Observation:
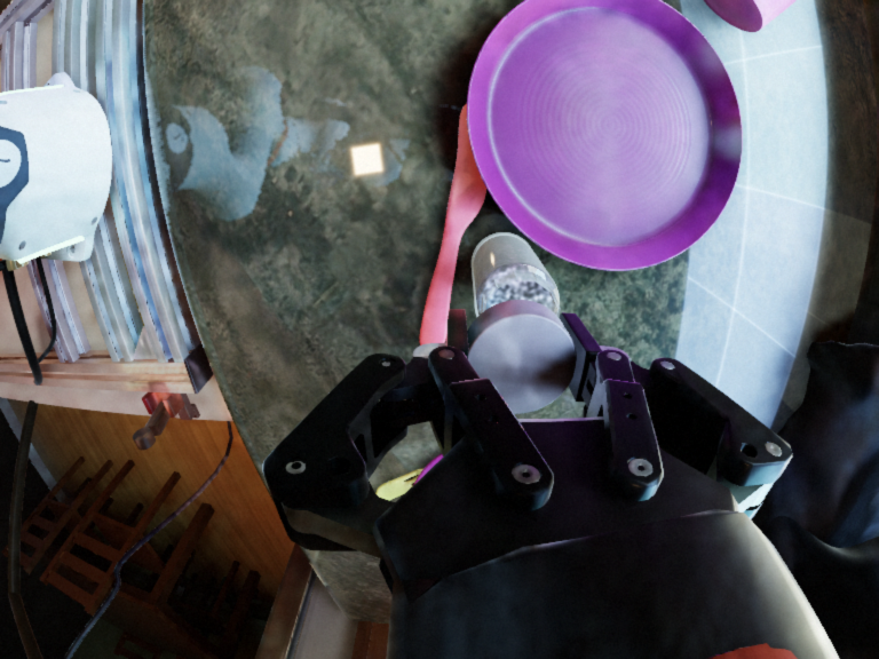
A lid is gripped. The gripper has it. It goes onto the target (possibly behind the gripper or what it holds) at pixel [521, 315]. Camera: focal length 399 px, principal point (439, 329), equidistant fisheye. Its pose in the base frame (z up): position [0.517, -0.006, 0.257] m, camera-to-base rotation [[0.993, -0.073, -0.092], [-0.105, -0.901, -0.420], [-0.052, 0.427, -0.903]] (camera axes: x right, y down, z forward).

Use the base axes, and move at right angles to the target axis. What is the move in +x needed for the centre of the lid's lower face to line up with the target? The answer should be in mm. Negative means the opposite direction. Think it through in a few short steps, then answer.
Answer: Move right ≈ 6.4 mm, along [0.97, 0.24, 0.00]
Move away from the camera ≈ -1.7 mm, along [0.24, -0.97, 0.00]
x: 6.4 × 0.97 + -1.7 × 0.24 = 5.8 mm
Final answer: +5.8
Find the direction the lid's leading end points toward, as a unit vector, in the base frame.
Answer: [-0.03, -0.01, -1.00]
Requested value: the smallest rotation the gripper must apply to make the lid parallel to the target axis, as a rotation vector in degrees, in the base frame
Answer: [1, -2, 0]
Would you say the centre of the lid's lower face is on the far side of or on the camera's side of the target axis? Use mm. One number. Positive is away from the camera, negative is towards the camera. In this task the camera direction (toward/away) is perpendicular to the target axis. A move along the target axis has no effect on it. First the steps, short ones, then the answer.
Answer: Leading end at (515, 349), target at (521, 315)
Gap along the axis ≈ 26.2 mm
Pushed straight on, it lands at (509, 322)
Its miss has a component of 3.3 px away from the camera
Scale that way ≈ 1.98 px/mm
Offset = 3.3 / 1.98 = 1.7 mm
Final answer: +1.7
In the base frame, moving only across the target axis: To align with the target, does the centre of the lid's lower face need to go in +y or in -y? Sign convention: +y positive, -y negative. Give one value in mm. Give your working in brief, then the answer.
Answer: Move right ≈ 6.4 mm, along [0.97, 0.24, 0.00]
Move away from the camera ≈ -1.7 mm, along [0.24, -0.97, 0.00]
y: 6.4 × 0.24 + -1.7 × -0.97 = 3.2 mm
Final answer: +3.2
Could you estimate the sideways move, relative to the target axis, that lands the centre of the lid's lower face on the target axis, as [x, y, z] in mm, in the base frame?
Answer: [5.8, 3.1, 0.0]
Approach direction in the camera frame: [0.05, -0.43, 0.90]
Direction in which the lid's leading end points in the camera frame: [0.02, -0.41, 0.91]
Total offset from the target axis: 6.6 mm
